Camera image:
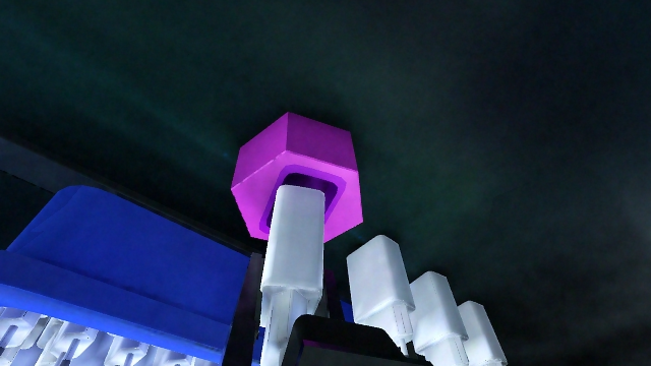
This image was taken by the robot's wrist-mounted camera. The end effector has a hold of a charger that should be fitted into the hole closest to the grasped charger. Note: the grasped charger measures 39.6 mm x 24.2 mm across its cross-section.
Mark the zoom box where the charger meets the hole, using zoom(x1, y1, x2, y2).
zoom(170, 90, 440, 360)
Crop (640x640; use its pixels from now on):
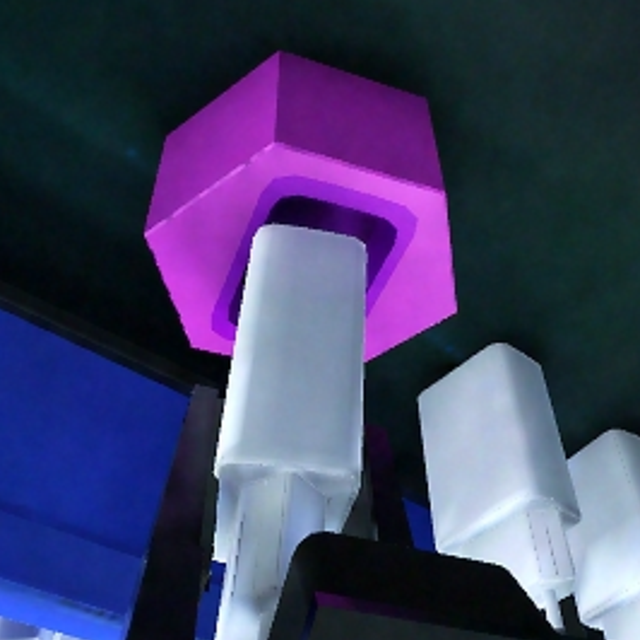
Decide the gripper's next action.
Swing the charger's rear end 3.9° right and 3.1° towards the camera, pivoting on its leading end. Roll it 9.8° clockwise, as seen from its rear end. Shift the charger 2.0 mm right. Then guide it straight in.
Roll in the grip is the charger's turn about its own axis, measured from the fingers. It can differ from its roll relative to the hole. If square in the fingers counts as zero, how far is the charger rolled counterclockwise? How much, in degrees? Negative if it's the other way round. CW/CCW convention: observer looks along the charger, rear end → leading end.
8.3
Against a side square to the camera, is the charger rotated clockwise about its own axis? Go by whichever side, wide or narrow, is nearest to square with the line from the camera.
yes
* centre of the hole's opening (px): (309, 277)
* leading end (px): (300, 288)
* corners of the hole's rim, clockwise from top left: (279, 188), (406, 223), (334, 350), (221, 325)
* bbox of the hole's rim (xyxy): [221, 188, 406, 350]
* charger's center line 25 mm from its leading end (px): (290, 381)
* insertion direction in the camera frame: [-0.05, -0.65, 0.76]
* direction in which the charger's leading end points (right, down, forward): [0.02, -0.69, 0.72]
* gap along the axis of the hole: 3.6 mm
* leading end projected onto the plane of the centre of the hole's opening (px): (300, 276)
